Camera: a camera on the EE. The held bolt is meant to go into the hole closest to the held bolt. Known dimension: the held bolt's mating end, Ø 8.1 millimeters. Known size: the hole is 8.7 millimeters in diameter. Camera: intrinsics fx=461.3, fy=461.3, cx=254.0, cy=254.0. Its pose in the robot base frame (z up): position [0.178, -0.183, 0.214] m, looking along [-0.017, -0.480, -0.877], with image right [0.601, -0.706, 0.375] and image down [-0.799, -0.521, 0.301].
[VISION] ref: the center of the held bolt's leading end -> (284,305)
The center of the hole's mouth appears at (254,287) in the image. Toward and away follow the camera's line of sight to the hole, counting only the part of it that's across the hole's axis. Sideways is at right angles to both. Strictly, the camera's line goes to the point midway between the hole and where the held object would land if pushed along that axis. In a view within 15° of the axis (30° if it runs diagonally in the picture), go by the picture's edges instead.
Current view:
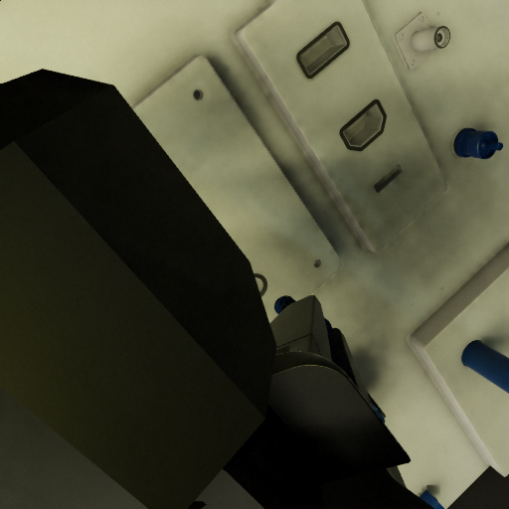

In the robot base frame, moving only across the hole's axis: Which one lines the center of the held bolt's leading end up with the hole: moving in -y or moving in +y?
-y

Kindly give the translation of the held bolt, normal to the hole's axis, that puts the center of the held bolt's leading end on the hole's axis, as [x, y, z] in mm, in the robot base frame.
[-3.3, -2.0, 0.0]

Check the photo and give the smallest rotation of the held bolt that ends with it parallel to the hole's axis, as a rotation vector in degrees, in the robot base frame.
[6, 0, 0]

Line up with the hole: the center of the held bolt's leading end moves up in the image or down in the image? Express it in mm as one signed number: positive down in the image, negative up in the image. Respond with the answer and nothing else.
3.0

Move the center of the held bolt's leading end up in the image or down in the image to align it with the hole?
Down
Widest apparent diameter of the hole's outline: 20 px
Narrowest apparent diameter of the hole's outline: 17 px
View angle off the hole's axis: 31°
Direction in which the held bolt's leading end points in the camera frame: [-0.30, -0.24, 0.92]
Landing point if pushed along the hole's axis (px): (255,279)
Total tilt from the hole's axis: 6°
